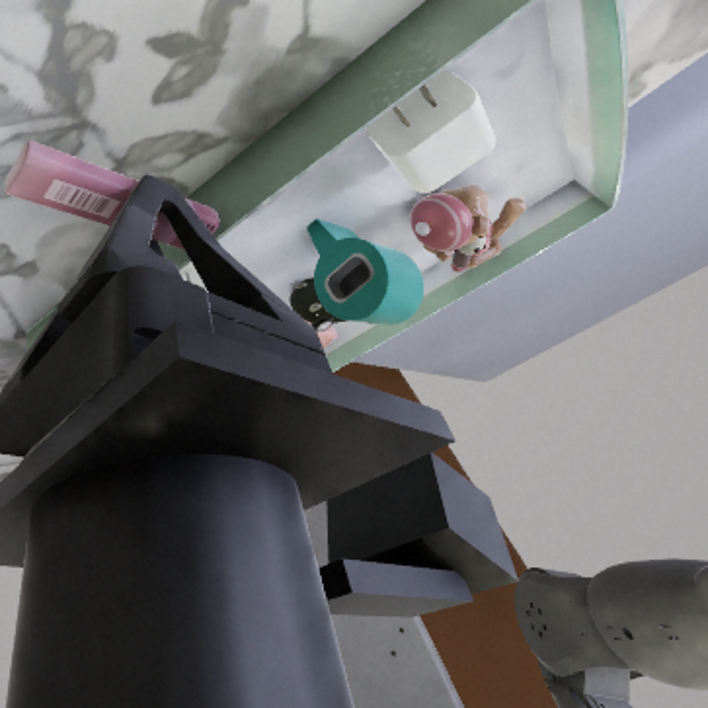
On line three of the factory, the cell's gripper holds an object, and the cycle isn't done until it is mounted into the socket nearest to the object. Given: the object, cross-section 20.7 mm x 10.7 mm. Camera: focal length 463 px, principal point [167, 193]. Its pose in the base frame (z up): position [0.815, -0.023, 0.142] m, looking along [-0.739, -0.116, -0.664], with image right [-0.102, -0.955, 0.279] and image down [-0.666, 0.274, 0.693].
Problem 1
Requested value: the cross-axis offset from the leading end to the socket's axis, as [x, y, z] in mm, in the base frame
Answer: [0.8, -0.7, 10.5]

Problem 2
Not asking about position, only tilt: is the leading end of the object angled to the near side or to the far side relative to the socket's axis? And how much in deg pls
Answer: 5° to the near side

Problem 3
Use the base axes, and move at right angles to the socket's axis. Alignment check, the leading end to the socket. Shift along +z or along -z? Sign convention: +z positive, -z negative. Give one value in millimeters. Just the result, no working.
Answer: 11

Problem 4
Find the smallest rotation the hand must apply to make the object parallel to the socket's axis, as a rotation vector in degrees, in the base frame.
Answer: [5, -4, 0]

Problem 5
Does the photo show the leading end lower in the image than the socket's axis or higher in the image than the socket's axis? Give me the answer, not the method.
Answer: higher

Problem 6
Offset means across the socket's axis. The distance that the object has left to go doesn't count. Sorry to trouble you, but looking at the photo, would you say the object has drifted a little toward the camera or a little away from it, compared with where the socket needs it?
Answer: away

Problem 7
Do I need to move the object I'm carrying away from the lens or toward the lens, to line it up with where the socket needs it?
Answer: I need to move it toward the lens.

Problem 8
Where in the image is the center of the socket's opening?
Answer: [348, 278]

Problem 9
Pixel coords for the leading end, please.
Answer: [206, 231]

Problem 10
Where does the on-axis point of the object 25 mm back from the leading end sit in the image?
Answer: [155, 214]

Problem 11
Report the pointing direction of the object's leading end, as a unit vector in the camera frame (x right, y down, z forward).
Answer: [0.81, 0.31, 0.49]

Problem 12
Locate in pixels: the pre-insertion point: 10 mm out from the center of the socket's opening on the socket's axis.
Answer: [336, 275]

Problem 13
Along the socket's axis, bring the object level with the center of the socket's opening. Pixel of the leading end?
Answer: [336, 262]
